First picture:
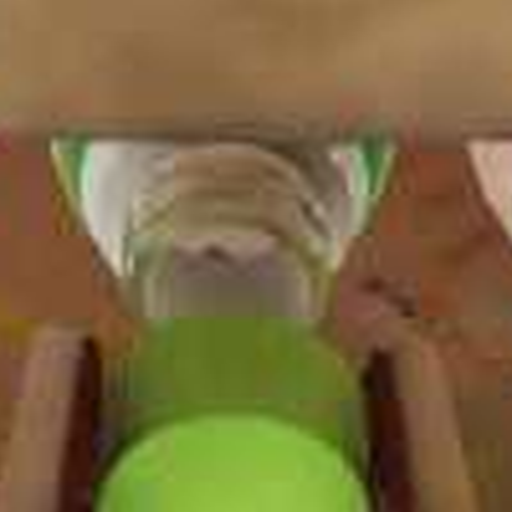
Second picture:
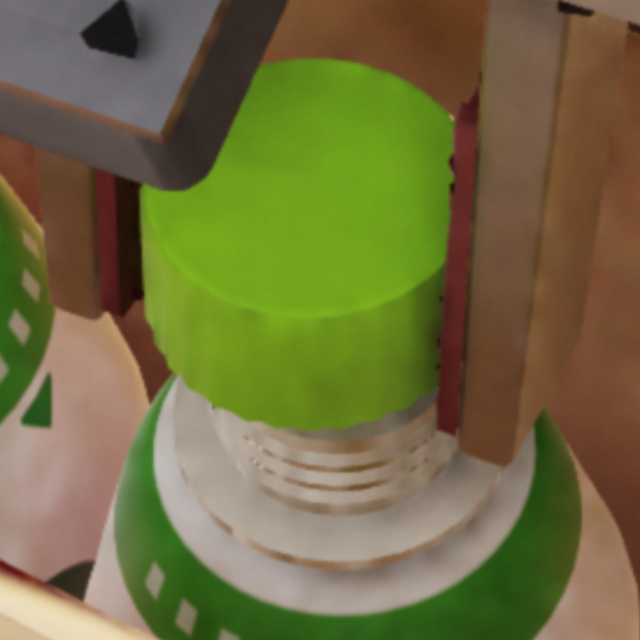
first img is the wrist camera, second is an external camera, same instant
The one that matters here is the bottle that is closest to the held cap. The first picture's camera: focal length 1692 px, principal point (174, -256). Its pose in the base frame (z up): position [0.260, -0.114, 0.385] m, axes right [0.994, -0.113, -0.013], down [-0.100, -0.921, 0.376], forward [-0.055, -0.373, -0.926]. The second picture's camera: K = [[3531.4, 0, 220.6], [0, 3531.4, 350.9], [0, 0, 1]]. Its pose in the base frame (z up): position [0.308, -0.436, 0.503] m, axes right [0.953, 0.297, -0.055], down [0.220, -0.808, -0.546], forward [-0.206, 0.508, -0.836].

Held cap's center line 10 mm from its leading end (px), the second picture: (311, 225)
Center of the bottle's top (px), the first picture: (226, 293)
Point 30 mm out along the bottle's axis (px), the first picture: (230, 481)
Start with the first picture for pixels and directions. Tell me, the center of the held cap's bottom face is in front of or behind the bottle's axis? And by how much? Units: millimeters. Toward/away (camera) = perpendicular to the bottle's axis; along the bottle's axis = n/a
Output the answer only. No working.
6 mm behind
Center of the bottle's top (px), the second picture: (338, 333)
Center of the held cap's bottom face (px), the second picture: (313, 292)
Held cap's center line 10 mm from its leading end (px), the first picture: (231, 483)
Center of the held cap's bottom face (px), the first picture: (230, 420)
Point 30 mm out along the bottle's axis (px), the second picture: (329, 150)
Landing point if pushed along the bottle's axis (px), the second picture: (318, 380)
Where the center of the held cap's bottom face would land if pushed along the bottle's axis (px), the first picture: (228, 330)
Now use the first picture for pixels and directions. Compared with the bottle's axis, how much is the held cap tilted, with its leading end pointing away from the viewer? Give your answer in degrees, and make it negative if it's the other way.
3.1
